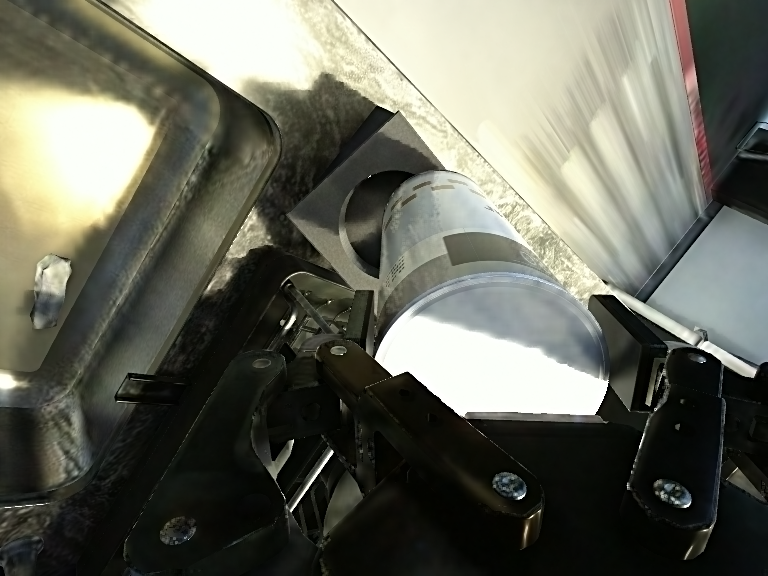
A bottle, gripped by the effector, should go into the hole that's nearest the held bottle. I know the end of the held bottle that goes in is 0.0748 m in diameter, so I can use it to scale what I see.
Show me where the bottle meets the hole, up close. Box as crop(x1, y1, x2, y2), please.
crop(280, 90, 620, 430)
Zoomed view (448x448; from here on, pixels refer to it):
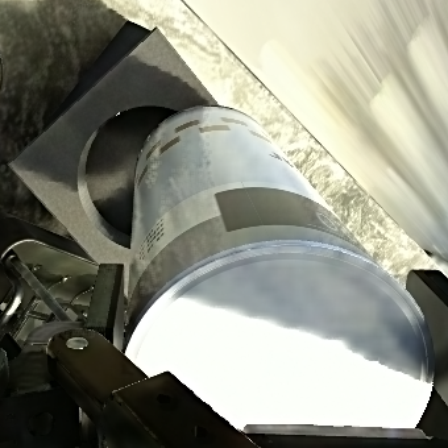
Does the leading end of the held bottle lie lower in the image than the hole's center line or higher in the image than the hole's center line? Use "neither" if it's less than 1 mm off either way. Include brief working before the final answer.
Leading end at (206, 178), hole at (149, 181)
Gap along the axis ≈ 16.9 mm
Pushed straight in, it lands at (205, 174)
Its miss has a component of 7.6 px up in the image
Scale that way ≈ 1.84 px/mm
Offset = 7.6 / 1.84 = 4.1 mm
Answer: Higher
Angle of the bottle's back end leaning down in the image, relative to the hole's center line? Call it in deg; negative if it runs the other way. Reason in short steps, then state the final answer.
Leading end at (206, 178)
50 mm back along its center line: (217, 211)
If it were straight, that would be at (211, 195)
The difference has a component of 16.5 px down in the image
At about 2.27 px/mm, that's 16.5 / 2.27 = 7.3 mm
Its back end leans asin(7.3 / 50) = 8° that way, so its leading end points up in the image
Answer: 8
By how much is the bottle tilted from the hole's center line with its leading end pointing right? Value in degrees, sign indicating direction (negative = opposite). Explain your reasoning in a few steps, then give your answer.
Leading end at (206, 178)
50 mm back along its center line: (217, 211)
If it were straight, that would be at (211, 195)
The difference has a component of 6.8 px right
At about 2.31 px/mm, that's 6.8 / 2.31 = 2.9 mm
Its back end leans asin(2.9 / 50) = 3° that way, so its leading end points left
Answer: -3
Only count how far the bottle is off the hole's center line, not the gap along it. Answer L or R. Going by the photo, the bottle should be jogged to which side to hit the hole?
L
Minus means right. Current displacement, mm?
-30.3 mm
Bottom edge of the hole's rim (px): (149, 252)
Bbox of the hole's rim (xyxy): [77, 105, 223, 252]
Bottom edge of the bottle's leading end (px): (203, 245)
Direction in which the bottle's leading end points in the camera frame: [0.01, -0.41, 0.91]
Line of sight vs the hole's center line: 9°
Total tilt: 9°
